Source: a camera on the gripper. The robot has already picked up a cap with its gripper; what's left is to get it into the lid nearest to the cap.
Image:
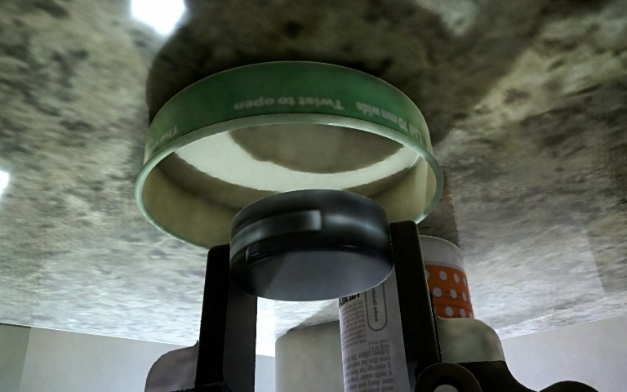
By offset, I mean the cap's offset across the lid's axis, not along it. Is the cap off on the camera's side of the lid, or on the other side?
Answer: the other side

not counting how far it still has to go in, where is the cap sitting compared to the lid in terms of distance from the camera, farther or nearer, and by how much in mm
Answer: farther, 7.4 mm

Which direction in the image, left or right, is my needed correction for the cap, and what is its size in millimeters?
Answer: Left, 4.3 mm
